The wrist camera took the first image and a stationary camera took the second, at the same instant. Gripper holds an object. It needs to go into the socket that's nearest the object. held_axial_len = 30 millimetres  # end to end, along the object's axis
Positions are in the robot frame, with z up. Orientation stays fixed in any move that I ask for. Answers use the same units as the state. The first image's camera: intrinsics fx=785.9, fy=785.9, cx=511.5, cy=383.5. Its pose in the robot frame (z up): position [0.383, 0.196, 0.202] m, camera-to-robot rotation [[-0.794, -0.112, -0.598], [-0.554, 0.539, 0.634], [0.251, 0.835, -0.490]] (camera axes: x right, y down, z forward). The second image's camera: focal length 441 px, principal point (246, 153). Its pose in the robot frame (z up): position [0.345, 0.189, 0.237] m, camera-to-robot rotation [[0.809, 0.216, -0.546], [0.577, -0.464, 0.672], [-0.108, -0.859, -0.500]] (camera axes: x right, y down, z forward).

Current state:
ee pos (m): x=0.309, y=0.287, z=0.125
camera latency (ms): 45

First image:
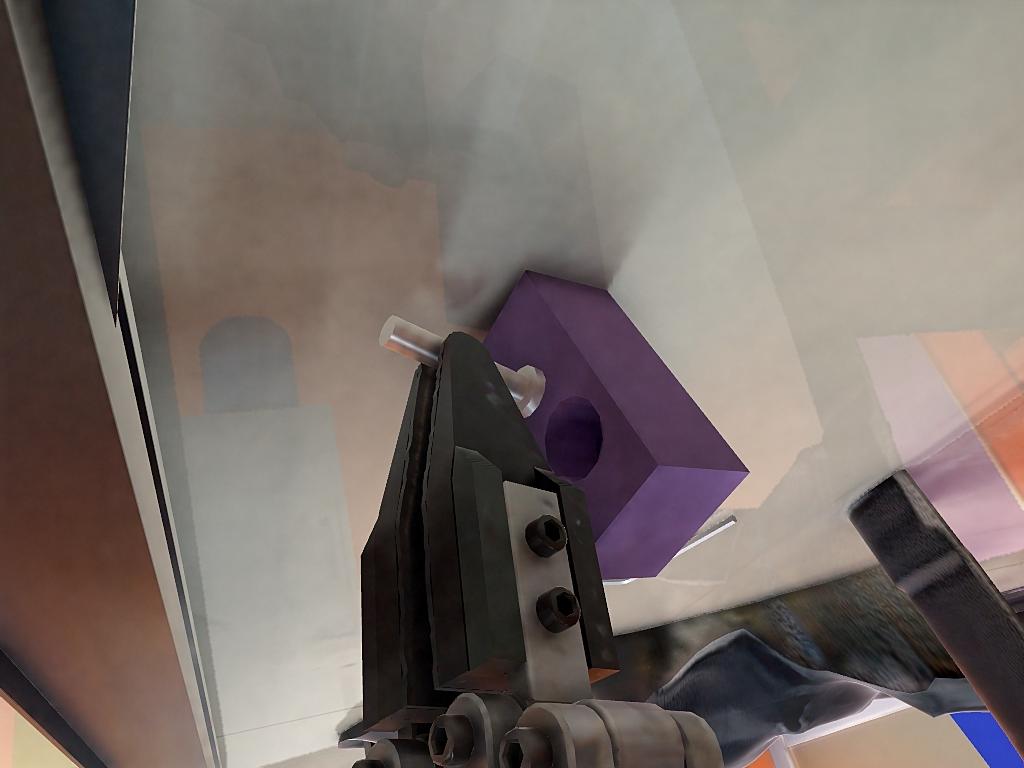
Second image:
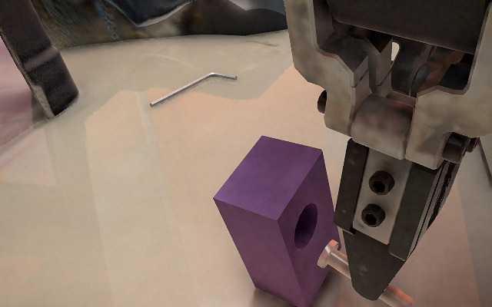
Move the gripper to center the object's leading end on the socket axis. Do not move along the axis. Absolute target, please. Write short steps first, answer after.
Now at x=0.309, y=0.287, z=0.125
Move by x=0.000, y=-0.001, z=0.010
x: 0.309 + 0.000 = 0.309
y: 0.287 - 0.001 = 0.286
z: 0.125 + 0.010 = 0.135
Answer: x=0.309, y=0.286, z=0.135

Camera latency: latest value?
45 ms
